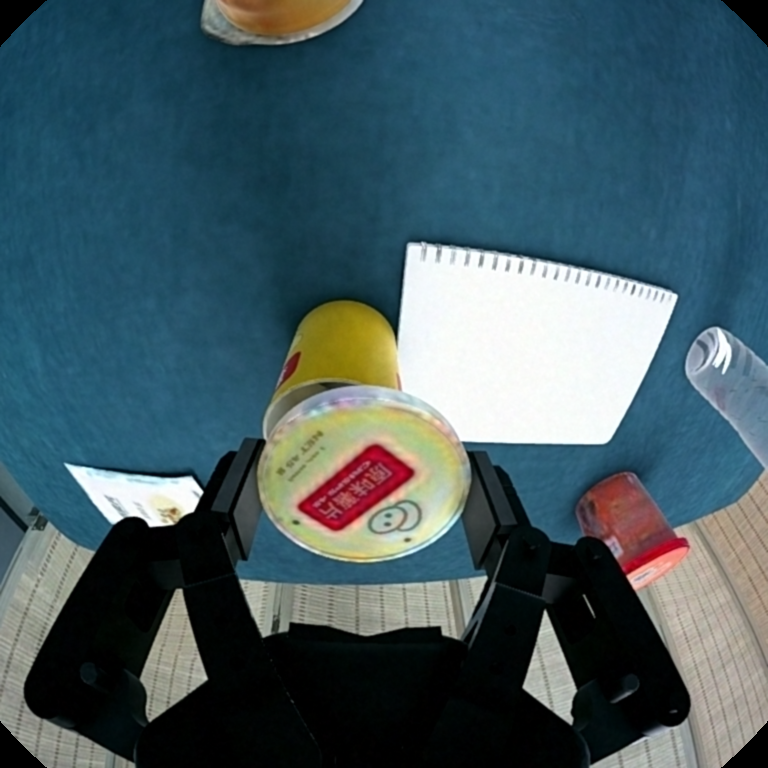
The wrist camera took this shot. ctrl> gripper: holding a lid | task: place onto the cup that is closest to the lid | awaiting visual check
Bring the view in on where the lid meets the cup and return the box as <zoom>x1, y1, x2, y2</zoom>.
<zoom>200, 250, 600, 650</zoom>
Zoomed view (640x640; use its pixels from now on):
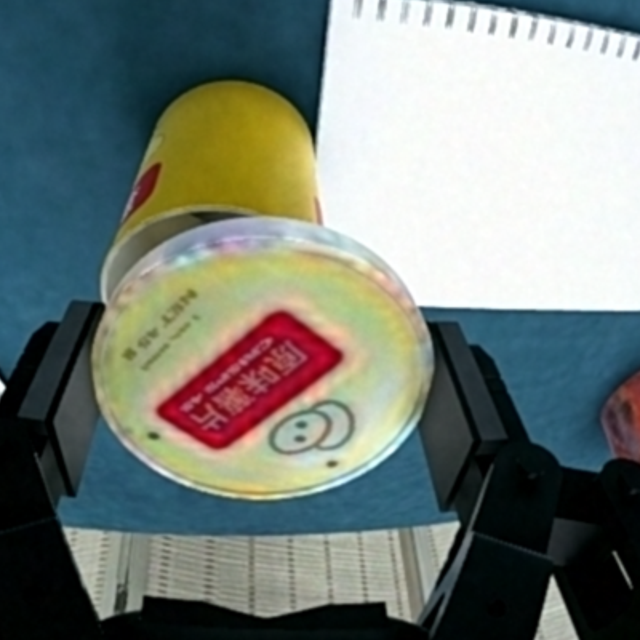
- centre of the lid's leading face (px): (262, 367)
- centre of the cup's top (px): (217, 304)
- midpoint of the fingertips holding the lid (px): (263, 345)
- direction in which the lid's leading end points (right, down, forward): [-0.06, -0.40, 0.92]
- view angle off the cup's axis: 44°
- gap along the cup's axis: 36 mm
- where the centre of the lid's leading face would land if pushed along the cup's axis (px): (262, 261)
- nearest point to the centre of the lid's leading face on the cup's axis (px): (209, 409)
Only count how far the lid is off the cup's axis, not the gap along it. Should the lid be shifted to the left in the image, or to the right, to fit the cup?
It should be shifted to the left.
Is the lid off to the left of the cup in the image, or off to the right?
It's off to the right.
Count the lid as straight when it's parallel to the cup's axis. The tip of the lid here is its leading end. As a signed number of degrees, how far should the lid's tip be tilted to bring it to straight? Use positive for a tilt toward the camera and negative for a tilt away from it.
+12°
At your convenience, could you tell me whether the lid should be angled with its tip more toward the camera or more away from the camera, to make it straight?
Toward
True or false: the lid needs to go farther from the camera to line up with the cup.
True
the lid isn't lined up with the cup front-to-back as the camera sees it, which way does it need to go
back, away from the camera
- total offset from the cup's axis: 21 mm
